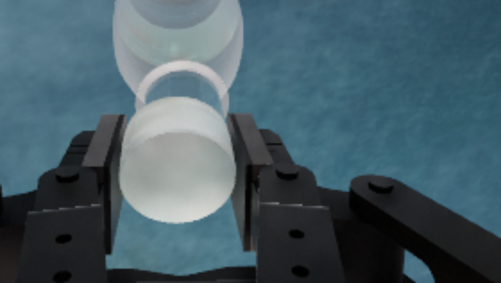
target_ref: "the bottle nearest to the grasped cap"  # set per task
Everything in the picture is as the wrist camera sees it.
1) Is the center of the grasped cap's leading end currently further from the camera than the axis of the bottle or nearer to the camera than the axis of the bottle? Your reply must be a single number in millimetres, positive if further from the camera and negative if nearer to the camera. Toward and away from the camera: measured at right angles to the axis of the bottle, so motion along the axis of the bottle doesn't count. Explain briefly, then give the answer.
Leading end at (176, 140), bottle at (183, 132)
Gap along the axis ≈ 4.5 mm
Pushed straight on, it lands at (176, 132)
Its miss has a component of 0.9 px nearer to the camera
Scale that way ≈ 2.88 px/mm
Offset = 0.9 / 2.88 = 0.3 mm
Answer: -0.3

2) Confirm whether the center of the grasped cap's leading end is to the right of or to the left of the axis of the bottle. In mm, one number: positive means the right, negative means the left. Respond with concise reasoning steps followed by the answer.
Leading end at (176, 140), bottle at (183, 132)
Gap along the axis ≈ 4.5 mm
Pushed straight on, it lands at (176, 132)
Its miss has a component of 7.1 px to the left
Scale that way ≈ 3.33 px/mm
Offset = 7.1 / 3.33 = 2.1 mm
Answer: -2.1
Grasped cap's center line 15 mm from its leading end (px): (177, 176)
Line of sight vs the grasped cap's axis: 38 degrees
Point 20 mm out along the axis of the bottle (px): (185, 174)
